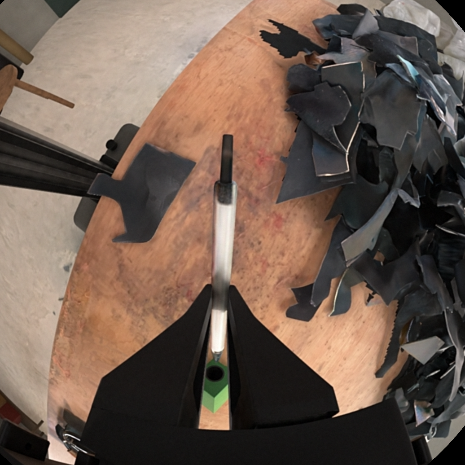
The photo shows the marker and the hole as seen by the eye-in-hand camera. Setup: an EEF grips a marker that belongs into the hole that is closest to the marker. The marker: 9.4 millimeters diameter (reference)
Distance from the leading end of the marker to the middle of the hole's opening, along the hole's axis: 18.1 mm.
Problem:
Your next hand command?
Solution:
It's lined up and straight, so push it straight in.
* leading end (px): (216, 363)
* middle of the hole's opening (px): (214, 373)
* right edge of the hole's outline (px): (223, 373)
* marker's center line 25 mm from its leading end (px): (217, 345)
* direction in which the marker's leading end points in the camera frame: [-0.04, 0.90, 0.44]
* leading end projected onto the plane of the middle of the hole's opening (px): (215, 372)
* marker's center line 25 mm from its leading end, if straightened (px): (217, 346)
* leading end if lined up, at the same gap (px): (215, 363)
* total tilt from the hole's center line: 1°
